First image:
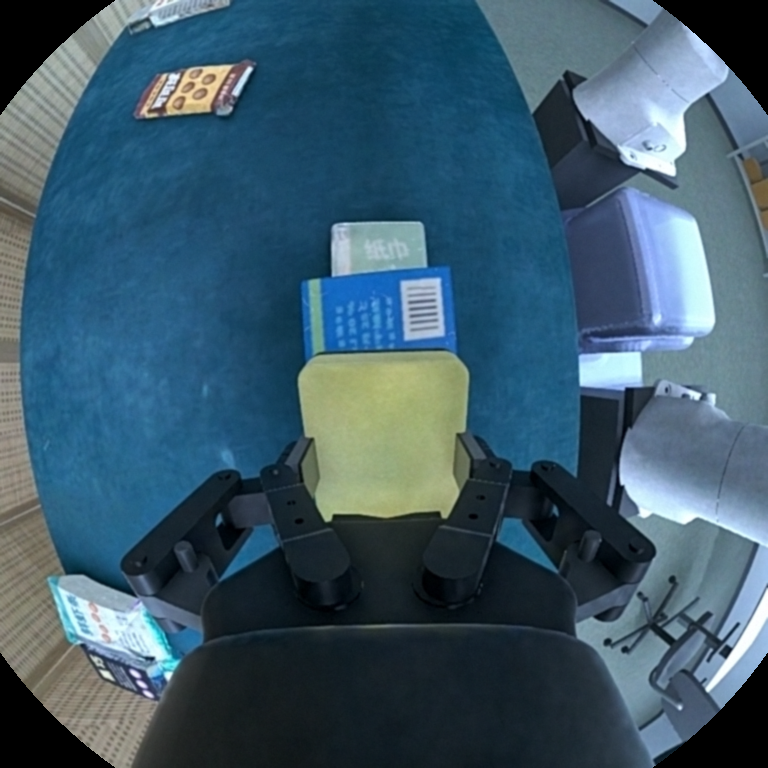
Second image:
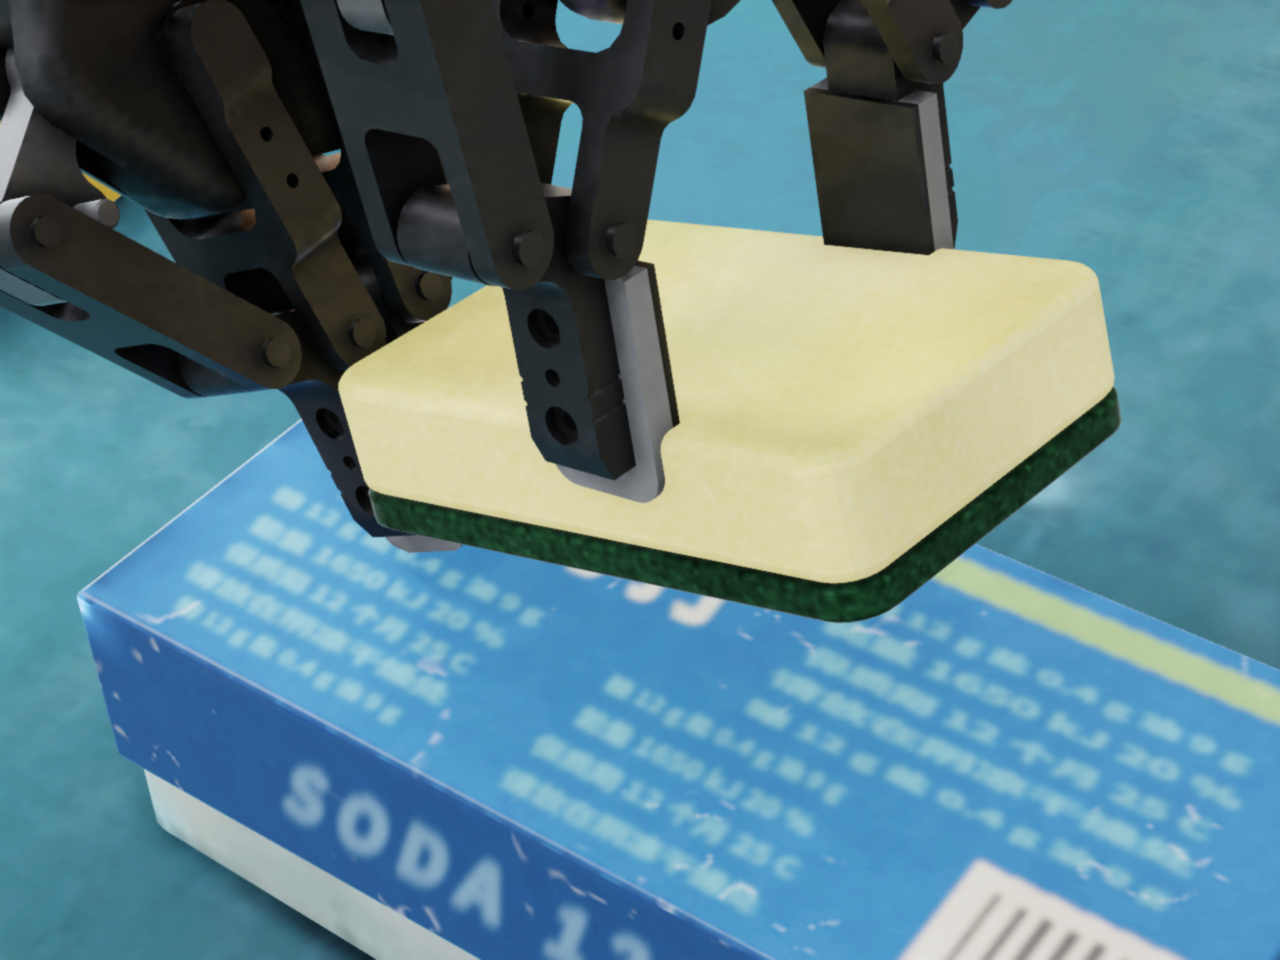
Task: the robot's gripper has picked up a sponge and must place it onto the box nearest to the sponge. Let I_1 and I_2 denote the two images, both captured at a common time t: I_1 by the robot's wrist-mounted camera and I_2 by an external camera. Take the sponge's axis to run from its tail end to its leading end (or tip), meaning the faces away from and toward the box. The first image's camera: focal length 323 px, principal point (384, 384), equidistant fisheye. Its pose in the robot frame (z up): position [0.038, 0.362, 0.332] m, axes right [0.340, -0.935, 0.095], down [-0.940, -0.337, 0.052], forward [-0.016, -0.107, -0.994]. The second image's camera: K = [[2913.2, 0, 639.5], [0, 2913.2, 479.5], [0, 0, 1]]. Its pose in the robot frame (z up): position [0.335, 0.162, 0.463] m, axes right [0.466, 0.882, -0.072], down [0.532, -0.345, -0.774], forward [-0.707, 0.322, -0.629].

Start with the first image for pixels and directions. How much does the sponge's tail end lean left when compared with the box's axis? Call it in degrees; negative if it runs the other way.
5
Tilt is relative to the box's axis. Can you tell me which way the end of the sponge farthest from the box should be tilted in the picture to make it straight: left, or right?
Right
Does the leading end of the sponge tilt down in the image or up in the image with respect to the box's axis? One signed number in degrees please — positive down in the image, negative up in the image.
-16
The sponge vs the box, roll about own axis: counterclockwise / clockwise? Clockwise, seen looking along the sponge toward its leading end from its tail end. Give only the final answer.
clockwise
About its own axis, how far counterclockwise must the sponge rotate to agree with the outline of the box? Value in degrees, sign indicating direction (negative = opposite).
2
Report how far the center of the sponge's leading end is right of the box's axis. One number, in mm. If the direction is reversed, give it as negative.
-6.5
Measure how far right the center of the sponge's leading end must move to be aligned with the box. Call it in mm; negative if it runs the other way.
6.5
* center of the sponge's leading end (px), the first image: (385, 448)
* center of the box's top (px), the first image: (389, 434)
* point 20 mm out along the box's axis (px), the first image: (393, 440)
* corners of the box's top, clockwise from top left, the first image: (300, 273), (450, 266), (463, 561), (333, 578)
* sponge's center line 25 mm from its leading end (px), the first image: (386, 474)
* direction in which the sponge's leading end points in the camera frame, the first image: [-0.01, -0.32, 0.95]
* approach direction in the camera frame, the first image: [-0.10, -0.05, 0.99]
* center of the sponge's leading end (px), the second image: (737, 471)
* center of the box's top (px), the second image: (724, 663)
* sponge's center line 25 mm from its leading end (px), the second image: (706, 333)
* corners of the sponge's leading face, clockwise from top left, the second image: (357, 524), (636, 345), (1141, 414), (866, 633)
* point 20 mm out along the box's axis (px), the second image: (718, 576)
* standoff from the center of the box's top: 38.3 mm
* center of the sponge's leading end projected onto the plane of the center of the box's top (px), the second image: (748, 643)
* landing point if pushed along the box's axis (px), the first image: (379, 434)
